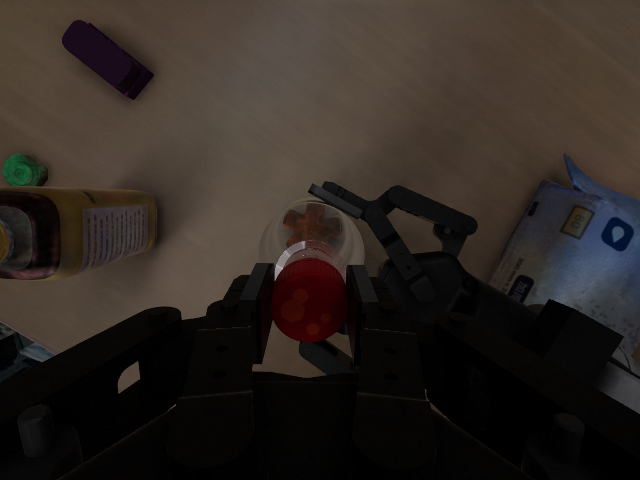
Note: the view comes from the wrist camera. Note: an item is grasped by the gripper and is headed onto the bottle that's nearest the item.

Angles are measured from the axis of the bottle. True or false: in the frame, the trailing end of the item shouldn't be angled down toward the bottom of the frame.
True
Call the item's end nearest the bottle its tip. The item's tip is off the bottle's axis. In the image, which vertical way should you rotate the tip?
Down
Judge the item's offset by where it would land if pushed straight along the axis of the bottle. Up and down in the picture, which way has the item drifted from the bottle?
Down
